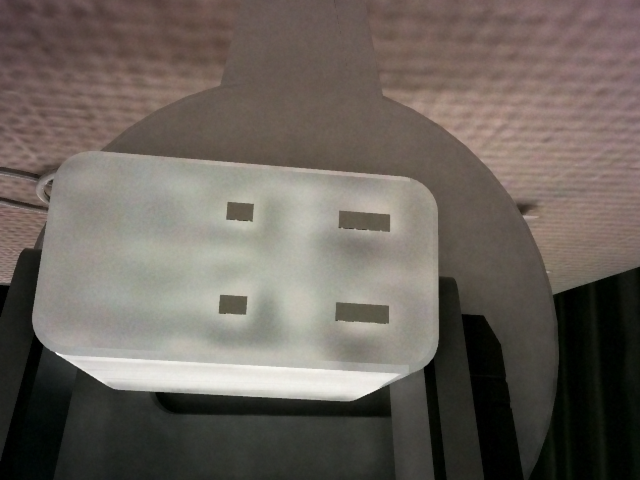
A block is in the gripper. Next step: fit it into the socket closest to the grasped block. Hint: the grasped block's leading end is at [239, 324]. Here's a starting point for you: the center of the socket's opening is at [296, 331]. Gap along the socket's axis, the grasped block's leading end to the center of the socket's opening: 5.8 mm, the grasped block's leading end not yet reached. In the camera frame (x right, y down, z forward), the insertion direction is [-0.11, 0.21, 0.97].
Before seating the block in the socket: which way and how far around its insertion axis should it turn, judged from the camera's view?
counterclockwise 2°
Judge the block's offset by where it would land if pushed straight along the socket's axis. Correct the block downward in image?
Yes
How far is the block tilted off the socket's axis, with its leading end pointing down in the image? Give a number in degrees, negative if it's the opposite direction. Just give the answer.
5
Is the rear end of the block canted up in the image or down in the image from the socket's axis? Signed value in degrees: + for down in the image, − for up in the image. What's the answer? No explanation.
-5
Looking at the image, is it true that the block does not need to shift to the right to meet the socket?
No
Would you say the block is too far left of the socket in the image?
Yes
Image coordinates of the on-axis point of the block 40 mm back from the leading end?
[244, 275]
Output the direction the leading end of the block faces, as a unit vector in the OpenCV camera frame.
[-0.12, 0.28, 0.95]
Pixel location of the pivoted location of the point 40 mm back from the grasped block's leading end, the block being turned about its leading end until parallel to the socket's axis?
[240, 297]
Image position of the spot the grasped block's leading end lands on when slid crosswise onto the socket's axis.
[299, 329]
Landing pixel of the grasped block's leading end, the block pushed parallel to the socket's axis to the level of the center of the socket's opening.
[239, 327]
